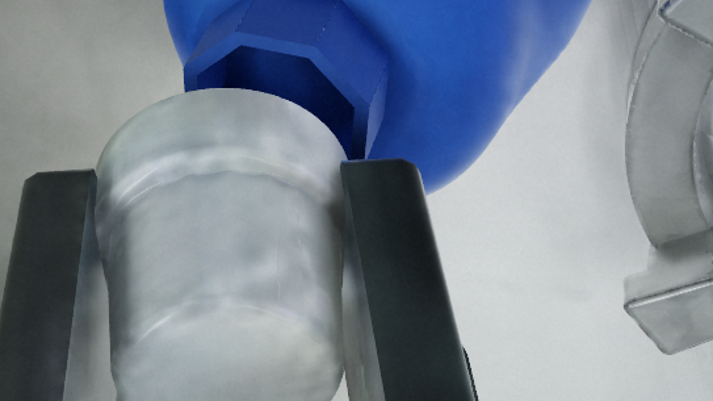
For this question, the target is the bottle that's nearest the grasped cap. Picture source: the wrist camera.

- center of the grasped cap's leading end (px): (222, 187)
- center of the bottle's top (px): (272, 117)
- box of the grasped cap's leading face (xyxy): [93, 85, 350, 274]
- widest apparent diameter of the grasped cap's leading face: 257 px
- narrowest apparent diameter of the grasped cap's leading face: 188 px
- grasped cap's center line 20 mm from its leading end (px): (228, 349)
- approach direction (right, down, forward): [0.35, -0.69, 0.63]
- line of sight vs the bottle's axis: 43°
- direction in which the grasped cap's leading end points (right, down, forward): [-0.02, -0.73, 0.69]
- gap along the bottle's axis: 6.3 mm
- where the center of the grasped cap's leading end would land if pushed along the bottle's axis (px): (243, 147)

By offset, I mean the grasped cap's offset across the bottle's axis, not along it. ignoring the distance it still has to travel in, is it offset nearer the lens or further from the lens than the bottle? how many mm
further from the lens, 5.4 mm

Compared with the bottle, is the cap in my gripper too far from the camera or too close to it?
It's too far from the camera.

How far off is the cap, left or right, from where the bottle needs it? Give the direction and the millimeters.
1.2 mm left

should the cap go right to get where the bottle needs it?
yes

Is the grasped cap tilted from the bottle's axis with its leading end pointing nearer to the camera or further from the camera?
further

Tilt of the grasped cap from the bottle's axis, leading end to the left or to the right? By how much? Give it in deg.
left, 20°
